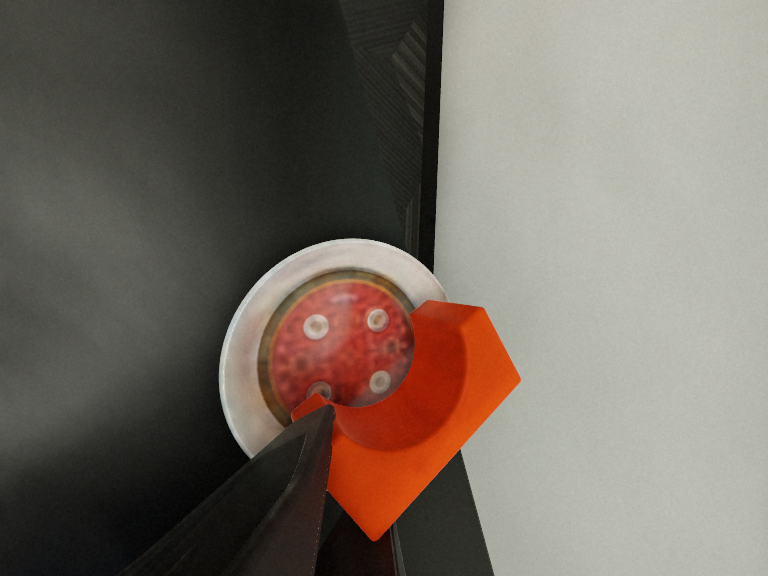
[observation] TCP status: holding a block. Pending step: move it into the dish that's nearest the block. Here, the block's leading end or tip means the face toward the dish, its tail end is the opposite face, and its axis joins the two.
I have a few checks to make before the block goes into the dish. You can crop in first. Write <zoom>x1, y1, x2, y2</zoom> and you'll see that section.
<zoom>120, 156, 540, 576</zoom>
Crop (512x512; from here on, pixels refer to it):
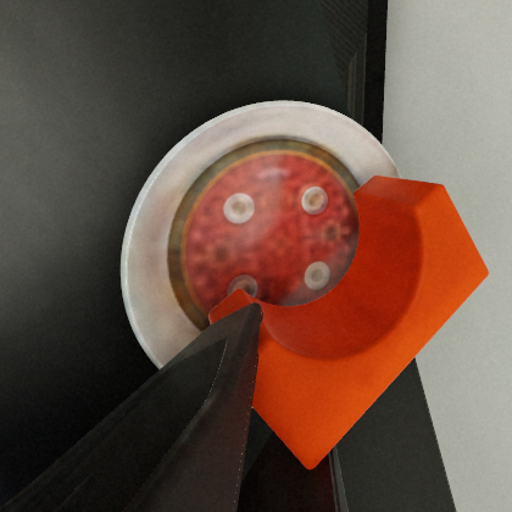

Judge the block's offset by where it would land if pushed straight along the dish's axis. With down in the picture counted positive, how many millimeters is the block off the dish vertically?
6.2 mm

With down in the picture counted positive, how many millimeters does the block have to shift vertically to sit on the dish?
-6.2 mm

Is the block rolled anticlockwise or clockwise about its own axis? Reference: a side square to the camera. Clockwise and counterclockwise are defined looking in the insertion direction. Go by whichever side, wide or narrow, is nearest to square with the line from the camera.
clockwise
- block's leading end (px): (324, 274)
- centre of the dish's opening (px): (293, 254)
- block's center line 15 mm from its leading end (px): (350, 293)
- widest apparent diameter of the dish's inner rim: 304 px
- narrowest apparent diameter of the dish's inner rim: 266 px
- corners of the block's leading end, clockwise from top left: (204, 313), (374, 172), (416, 245), (268, 388)
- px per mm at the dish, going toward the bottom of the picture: 3.5
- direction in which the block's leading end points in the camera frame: [-0.42, -0.04, 0.91]
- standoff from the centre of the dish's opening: 2.8 mm
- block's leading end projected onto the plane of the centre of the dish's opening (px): (320, 271)
